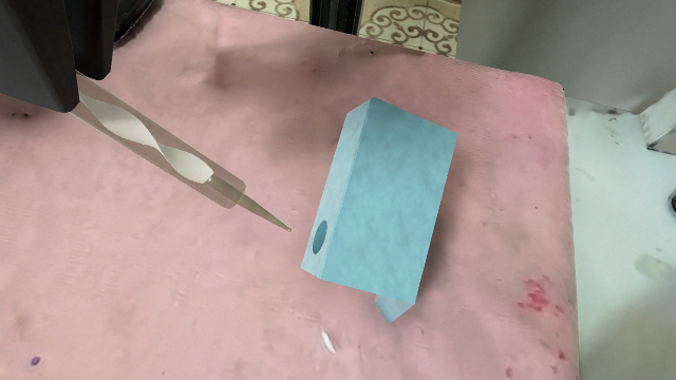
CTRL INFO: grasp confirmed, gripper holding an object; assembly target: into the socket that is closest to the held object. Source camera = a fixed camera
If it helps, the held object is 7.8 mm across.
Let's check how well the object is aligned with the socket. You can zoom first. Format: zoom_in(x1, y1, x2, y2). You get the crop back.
zoom_in(130, 110, 340, 320)
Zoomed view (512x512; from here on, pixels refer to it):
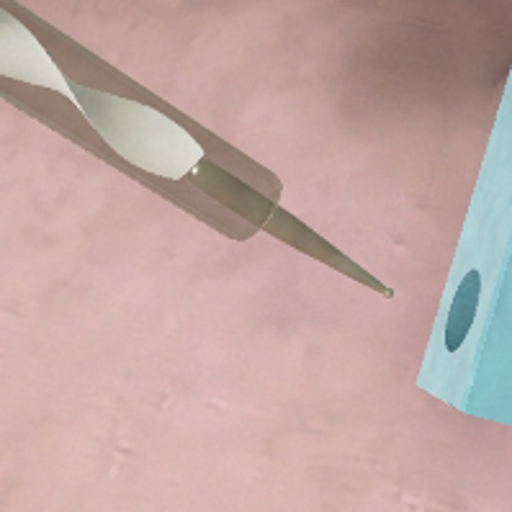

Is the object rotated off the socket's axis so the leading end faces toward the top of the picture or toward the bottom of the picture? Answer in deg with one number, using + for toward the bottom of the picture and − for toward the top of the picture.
15

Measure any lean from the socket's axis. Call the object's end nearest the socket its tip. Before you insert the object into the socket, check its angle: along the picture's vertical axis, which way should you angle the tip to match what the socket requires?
Up

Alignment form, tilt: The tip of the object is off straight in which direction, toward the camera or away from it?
The tip is off straight by 11° away from the camera.

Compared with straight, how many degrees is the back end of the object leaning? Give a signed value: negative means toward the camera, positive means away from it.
-11°

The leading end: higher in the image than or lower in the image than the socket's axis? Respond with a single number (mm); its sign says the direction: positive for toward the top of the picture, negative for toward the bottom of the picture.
-1

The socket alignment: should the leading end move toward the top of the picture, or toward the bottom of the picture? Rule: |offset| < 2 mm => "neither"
neither
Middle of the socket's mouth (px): [462, 310]
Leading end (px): [392, 295]
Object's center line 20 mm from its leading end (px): [234, 194]
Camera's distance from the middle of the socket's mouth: 10.6 cm
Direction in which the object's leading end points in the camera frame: [0.72, 0.54, 0.43]
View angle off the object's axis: 67°
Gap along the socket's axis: 8 mm
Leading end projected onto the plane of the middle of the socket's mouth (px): [461, 316]
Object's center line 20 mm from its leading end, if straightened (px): [206, 240]
